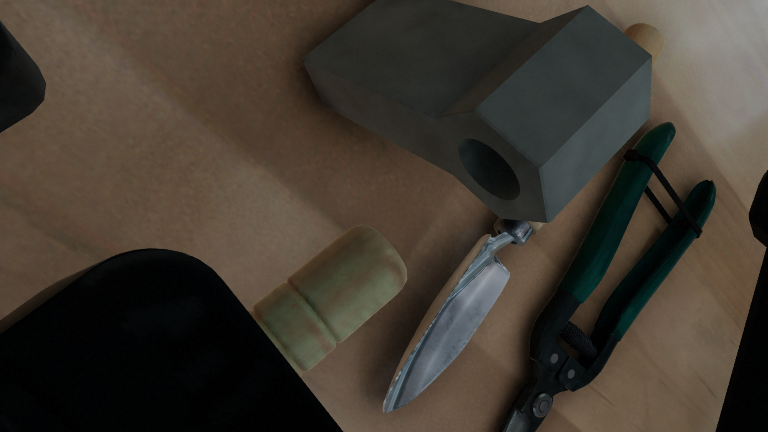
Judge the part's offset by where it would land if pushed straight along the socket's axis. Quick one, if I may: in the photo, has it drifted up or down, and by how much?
Up, 3 mm

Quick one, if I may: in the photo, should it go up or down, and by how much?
Down, 3 mm

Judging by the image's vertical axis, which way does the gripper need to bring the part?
Down

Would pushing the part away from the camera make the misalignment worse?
No

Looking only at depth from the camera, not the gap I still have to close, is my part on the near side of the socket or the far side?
It's on the near side.

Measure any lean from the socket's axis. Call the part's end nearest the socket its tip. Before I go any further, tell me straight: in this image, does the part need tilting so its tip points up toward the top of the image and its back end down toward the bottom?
Yes

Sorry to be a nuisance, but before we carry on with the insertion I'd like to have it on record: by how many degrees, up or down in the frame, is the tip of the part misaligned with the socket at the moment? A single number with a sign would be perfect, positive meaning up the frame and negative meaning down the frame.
-4°

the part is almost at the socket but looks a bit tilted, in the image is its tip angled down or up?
its tip is angled down.
